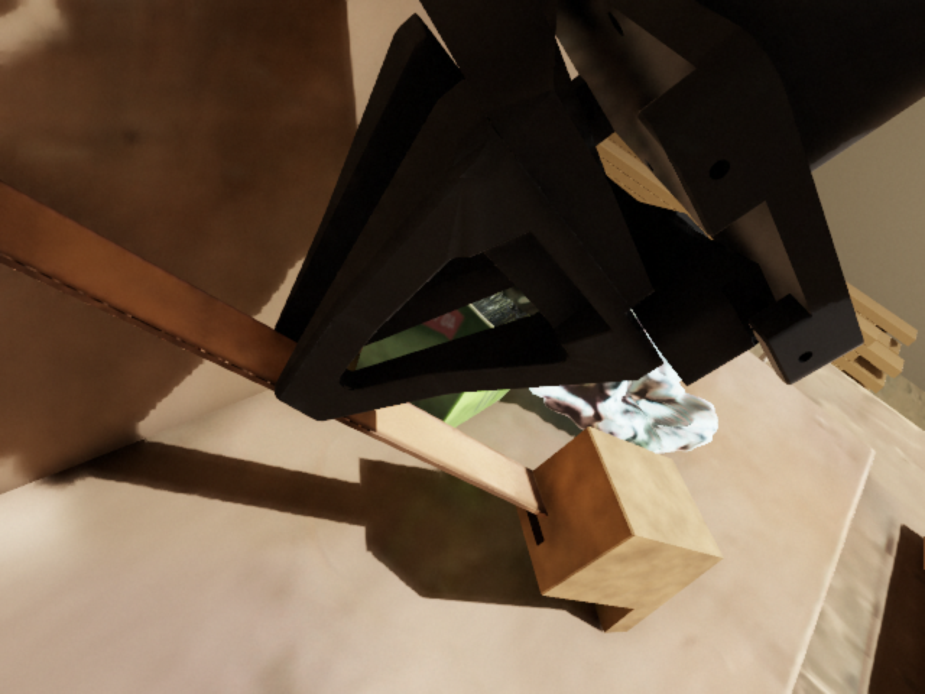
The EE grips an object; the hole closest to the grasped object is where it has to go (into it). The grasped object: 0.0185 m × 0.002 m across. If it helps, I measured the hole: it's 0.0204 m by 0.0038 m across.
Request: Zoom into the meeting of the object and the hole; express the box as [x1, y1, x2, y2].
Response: [330, 390, 600, 660]
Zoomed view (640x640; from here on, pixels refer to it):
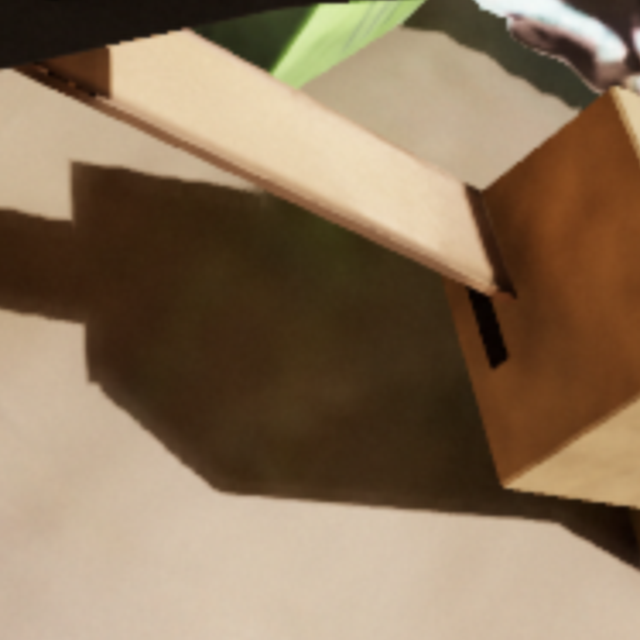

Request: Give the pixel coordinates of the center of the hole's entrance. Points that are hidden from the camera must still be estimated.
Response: (481,301)

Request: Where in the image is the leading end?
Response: (494,246)

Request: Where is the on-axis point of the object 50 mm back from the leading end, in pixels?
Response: (266,129)

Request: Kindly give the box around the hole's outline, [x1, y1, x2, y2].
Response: [454, 234, 509, 371]

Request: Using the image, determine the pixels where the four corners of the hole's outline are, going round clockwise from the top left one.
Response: (454,247), (471,234), (509,358), (491,371)

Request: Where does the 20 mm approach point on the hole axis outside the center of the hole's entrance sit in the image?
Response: (381,276)

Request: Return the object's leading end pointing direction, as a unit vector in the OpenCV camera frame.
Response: [0.65, 0.44, 0.62]

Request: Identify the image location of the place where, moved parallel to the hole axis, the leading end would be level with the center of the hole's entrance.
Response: (510,250)

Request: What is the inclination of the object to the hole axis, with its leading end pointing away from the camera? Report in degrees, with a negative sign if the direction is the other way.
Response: +7

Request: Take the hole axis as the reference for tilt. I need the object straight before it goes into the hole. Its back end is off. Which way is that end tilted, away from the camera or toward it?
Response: Toward the camera.

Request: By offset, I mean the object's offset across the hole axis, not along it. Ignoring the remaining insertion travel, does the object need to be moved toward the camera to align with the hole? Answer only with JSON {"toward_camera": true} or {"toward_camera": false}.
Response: {"toward_camera": false}

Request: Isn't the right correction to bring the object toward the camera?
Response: No

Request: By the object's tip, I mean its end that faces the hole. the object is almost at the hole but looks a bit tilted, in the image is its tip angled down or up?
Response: its tip is angled down.
